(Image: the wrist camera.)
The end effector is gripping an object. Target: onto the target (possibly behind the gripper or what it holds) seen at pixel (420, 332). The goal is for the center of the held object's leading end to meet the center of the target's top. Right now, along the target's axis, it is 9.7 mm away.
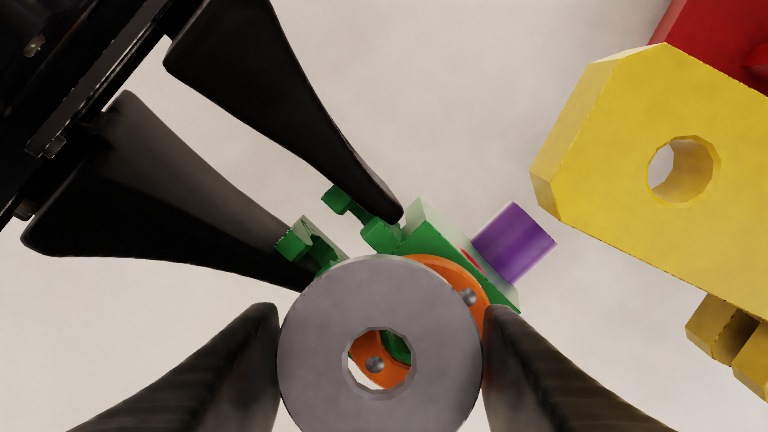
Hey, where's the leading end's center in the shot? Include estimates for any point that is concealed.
(379, 349)
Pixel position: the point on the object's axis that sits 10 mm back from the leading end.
(379, 363)
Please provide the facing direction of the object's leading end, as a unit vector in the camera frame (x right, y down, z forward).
[0.01, -0.03, 1.00]
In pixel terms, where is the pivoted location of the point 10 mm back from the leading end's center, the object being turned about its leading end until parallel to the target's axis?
(378, 370)
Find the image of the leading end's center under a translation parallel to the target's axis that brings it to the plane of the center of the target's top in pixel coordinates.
(380, 331)
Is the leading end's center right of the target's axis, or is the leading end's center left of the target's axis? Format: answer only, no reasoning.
left
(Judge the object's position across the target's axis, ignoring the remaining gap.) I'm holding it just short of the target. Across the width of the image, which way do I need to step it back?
To the right.
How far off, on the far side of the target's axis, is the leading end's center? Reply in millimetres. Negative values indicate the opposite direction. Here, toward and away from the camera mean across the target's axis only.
-0.7
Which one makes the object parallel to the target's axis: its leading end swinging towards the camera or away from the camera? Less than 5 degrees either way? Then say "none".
towards
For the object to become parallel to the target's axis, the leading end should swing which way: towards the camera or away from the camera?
towards
